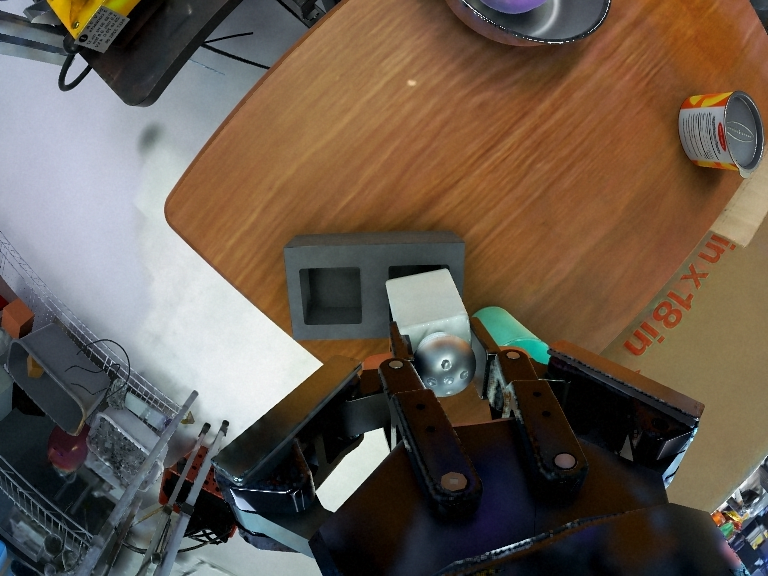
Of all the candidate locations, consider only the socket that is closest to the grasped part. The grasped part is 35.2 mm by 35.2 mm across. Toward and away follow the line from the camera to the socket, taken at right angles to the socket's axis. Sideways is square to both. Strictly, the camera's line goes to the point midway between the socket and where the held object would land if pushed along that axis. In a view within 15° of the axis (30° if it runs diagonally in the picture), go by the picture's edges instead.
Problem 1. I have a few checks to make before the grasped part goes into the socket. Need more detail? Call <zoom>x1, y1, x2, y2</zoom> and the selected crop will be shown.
<zoom>320, 250, 510, 440</zoom>
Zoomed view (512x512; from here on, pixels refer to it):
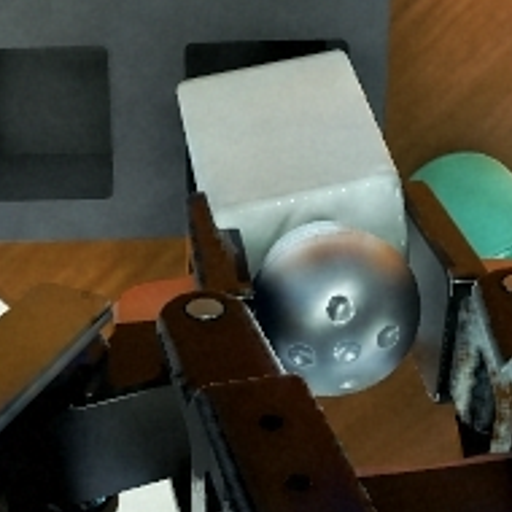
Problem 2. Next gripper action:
Roll the grasped part 10.2° clockwise, as seen from its back end. Then push it straight in.
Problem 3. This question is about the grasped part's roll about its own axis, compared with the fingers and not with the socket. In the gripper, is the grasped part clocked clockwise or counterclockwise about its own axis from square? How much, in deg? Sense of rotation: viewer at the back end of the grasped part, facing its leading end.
counterclockwise, 9.7°
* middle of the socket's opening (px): (266, 119)
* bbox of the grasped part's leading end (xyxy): [174, 46, 367, 234]
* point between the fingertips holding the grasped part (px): (306, 237)
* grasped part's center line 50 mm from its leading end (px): (313, 255)
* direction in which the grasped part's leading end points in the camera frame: [-0.03, -0.32, 0.95]
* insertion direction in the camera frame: [-0.03, -0.32, 0.95]
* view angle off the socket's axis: 20.7°
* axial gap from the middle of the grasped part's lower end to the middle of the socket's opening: 15.5 mm
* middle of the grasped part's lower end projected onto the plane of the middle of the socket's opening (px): (265, 118)
